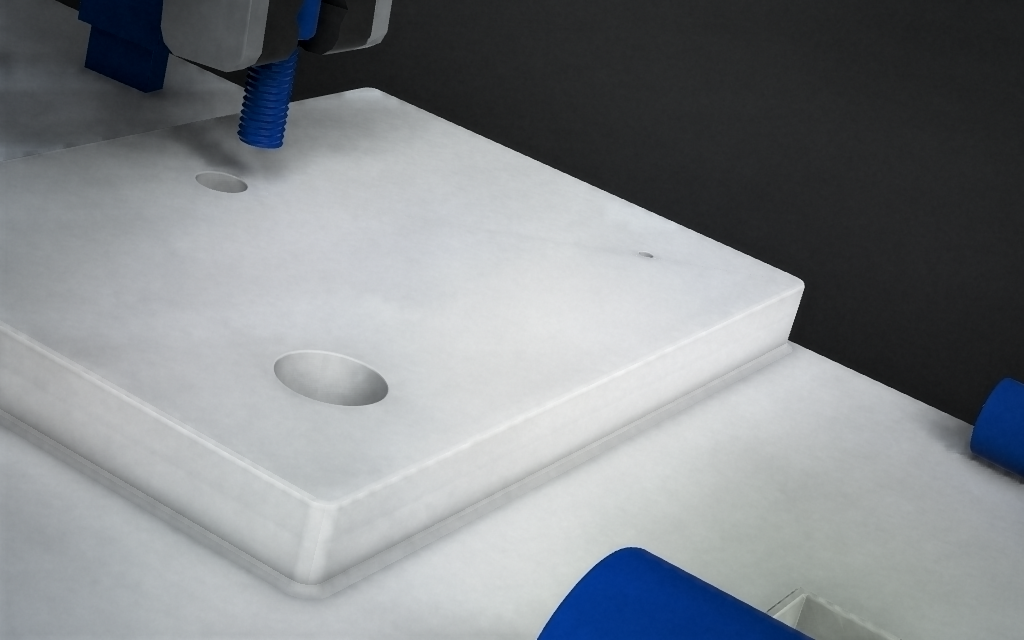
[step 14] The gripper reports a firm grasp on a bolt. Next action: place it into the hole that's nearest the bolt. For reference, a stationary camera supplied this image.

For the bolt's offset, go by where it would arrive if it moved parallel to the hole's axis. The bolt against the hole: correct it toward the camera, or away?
toward the camera
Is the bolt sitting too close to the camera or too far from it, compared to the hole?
Too far
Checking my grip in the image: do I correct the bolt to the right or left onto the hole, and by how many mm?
Left, 5.0 mm
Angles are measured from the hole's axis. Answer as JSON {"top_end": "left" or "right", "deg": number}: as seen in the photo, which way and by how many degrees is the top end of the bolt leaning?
{"top_end": "left", "deg": 2.1}
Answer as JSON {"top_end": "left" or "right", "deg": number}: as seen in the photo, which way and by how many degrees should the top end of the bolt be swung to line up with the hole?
{"top_end": "right", "deg": 2.1}
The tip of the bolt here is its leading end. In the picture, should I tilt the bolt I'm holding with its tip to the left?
Yes
